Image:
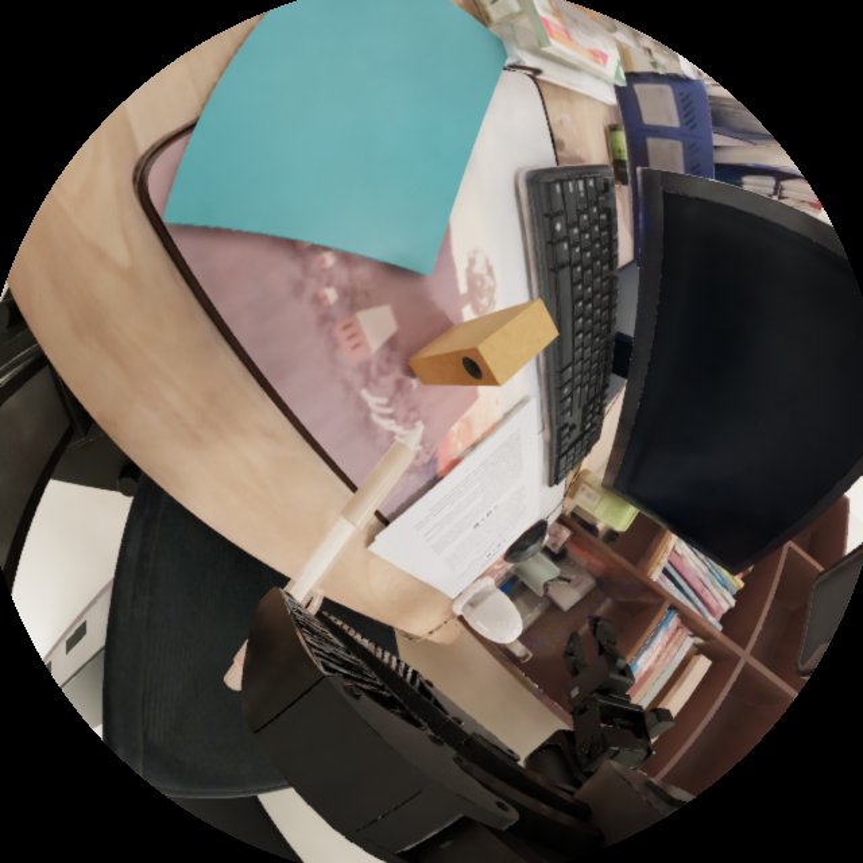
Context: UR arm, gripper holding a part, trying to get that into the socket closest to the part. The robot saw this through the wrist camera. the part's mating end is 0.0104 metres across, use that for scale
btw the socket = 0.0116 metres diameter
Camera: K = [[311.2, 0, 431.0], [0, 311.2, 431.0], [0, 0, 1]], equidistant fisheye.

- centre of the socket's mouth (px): [472, 368]
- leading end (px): [422, 425]
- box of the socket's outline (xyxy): [463, 358, 481, 378]
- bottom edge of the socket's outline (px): [480, 378]
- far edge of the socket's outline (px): [468, 371]
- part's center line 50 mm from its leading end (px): [351, 520]
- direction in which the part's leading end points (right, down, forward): [0.52, -0.72, 0.47]
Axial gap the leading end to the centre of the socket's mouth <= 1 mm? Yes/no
no
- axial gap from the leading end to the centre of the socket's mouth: 35.2 mm
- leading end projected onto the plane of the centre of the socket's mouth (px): [478, 377]
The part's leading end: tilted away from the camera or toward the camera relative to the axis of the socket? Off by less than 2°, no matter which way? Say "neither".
away
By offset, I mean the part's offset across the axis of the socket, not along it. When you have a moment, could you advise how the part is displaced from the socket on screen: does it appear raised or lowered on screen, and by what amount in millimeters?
Lowered, 5.4 mm
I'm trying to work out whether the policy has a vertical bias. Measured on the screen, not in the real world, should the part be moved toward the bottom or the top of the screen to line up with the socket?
Top
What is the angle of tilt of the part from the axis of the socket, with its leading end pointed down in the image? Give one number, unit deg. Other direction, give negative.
-11
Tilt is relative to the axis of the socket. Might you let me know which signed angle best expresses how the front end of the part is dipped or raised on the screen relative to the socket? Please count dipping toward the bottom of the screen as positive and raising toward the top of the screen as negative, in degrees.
-11°
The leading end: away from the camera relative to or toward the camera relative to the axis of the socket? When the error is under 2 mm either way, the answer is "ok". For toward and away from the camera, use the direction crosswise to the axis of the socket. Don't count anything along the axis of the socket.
ok
